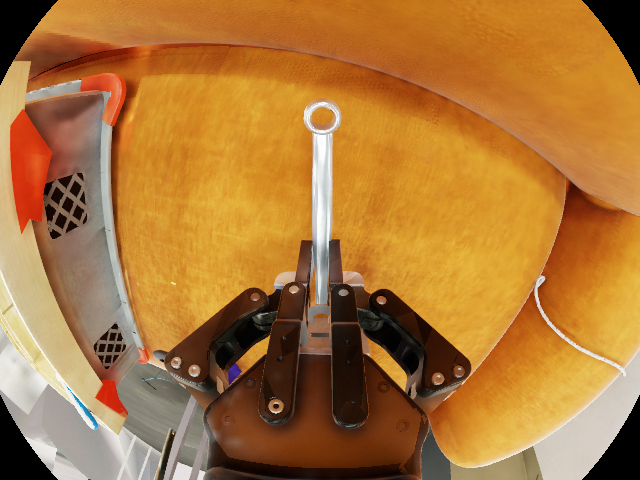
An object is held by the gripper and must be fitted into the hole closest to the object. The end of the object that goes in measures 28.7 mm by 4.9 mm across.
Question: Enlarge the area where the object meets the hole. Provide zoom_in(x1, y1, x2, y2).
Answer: zoom_in(200, 190, 420, 410)
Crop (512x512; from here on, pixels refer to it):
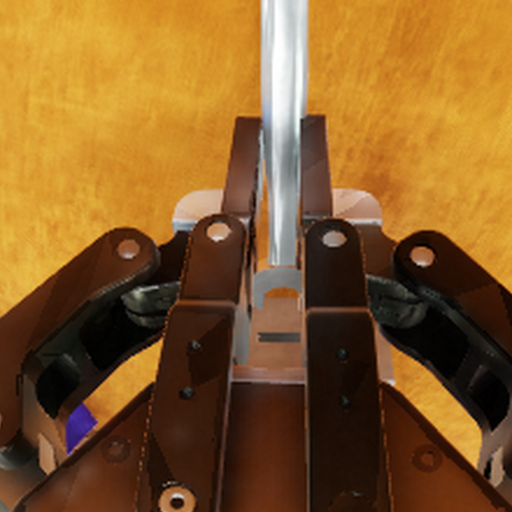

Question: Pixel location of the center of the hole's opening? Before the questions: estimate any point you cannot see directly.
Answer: (293, 337)

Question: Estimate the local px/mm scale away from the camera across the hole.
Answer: 1.8

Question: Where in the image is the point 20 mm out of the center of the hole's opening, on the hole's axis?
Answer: (292, 305)

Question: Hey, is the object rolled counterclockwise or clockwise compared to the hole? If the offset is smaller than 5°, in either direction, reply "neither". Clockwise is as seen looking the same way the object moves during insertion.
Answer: neither

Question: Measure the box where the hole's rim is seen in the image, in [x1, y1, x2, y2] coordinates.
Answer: [256, 331, 329, 342]

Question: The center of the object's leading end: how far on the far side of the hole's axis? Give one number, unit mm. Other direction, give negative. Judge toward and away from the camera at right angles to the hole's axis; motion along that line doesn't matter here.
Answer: -9

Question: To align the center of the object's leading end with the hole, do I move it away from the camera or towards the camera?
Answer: Away

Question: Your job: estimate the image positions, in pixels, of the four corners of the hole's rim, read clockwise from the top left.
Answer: (257, 331), (328, 332), (329, 342), (256, 342)

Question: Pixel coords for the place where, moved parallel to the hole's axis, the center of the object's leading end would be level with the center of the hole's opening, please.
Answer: (284, 355)

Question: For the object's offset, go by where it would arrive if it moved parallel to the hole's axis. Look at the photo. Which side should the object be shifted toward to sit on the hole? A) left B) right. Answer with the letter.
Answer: B

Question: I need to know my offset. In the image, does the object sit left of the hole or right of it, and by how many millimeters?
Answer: Left of it, 4 mm

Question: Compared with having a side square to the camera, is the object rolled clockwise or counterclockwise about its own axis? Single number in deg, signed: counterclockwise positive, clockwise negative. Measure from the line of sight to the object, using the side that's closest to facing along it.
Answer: +1.8

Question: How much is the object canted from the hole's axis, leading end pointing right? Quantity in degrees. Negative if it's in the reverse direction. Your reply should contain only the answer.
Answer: -1.3

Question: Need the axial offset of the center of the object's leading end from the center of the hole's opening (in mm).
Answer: 29

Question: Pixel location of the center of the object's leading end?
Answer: (282, 307)

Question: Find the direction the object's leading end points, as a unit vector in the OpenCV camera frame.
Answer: [0.00, 0.81, 0.59]

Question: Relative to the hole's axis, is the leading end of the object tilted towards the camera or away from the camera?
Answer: Away

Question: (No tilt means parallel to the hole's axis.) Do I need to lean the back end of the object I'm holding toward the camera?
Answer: No.
